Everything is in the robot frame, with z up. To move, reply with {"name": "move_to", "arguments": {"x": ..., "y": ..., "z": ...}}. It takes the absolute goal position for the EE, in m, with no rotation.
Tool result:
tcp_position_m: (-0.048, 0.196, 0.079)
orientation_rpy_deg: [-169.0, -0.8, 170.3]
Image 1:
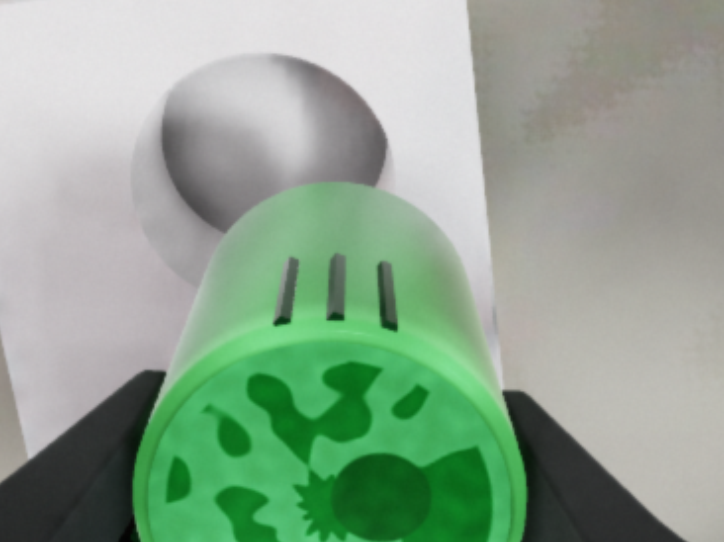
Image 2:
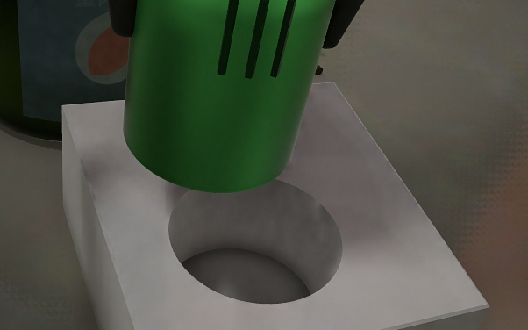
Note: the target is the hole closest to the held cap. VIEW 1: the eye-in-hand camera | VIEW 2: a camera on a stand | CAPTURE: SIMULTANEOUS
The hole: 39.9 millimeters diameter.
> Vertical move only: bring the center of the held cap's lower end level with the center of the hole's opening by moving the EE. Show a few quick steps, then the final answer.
Now at (-0.048, 0.196, 0.079)
Move by (0.000, 0.000, -0.019)
x: -0.048 + 0.000 = -0.048
y: 0.196 + 0.000 = 0.196
z: 0.079 - 0.019 = 0.060
Final answer: {"name": "move_to", "arguments": {"x": -0.048, "y": 0.196, "z": 0.060}}

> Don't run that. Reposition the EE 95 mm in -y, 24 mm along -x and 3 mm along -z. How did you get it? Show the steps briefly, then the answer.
Now at (-0.048, 0.196, 0.079)
Move by (-0.024, -0.095, -0.003)
x: -0.048 - 0.024 = -0.072
y: 0.196 - 0.095 = 0.101
z: 0.079 - 0.003 = 0.076
Final answer: {"name": "move_to", "arguments": {"x": -0.072, "y": 0.101, "z": 0.076}}
